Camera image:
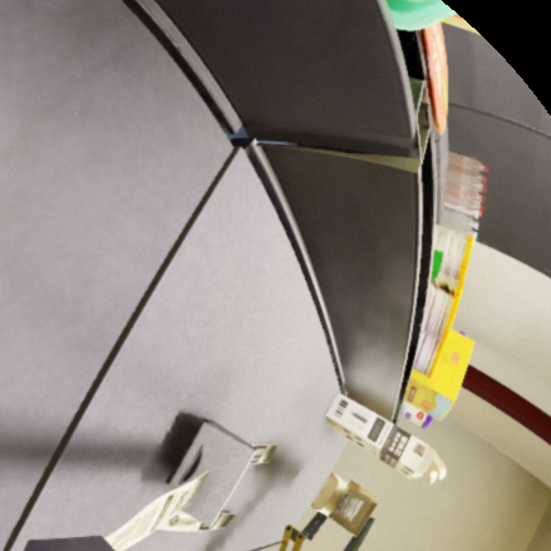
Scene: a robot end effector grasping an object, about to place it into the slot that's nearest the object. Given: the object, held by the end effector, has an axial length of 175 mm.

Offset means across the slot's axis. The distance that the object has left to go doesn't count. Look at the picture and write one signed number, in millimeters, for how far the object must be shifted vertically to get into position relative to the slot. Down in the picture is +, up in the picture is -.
-12.7 mm
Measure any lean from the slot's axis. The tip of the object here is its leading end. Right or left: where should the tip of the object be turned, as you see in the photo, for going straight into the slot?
left
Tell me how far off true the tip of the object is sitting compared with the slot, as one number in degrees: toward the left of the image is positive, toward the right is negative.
-6°
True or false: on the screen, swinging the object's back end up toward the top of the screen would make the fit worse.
False
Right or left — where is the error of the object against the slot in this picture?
Right
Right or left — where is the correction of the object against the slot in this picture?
Left
